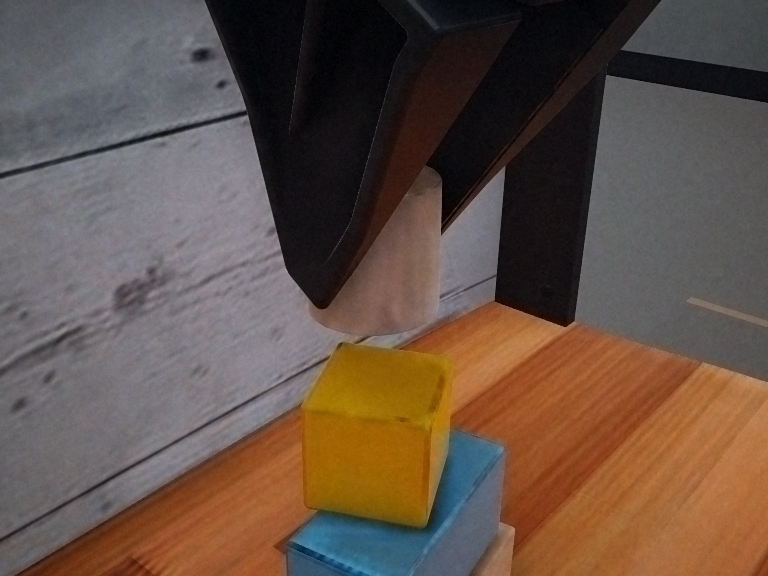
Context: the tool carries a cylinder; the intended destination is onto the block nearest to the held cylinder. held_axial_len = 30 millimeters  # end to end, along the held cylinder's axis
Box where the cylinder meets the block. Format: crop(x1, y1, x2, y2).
crop(300, 140, 620, 460)
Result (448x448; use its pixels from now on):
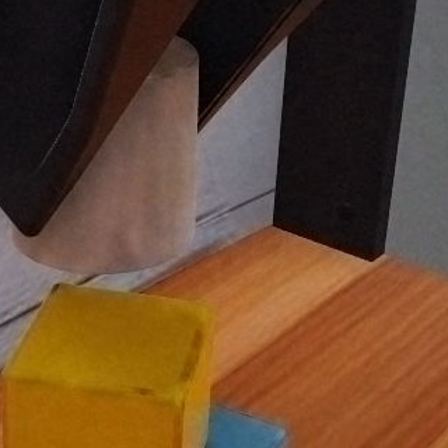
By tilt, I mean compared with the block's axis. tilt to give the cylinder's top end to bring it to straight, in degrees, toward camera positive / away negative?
+2°
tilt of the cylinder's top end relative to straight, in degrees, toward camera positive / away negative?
-2°
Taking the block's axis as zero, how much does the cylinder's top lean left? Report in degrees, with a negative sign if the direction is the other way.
1
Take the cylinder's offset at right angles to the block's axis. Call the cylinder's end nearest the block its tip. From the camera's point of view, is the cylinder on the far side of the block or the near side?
The far side
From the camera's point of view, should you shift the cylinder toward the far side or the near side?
The near side
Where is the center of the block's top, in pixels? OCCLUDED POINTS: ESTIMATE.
(112, 334)
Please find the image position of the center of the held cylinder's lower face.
(102, 234)
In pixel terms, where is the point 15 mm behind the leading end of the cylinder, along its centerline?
(101, 146)
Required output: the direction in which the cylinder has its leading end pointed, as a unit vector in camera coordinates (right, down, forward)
[0.01, 0.91, 0.42]
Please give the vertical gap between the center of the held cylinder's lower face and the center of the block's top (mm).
18 mm
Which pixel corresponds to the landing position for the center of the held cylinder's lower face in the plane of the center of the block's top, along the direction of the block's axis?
(101, 329)
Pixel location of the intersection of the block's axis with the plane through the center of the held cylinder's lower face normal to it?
(114, 238)
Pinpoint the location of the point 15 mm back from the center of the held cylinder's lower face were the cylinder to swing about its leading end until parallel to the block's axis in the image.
(103, 147)
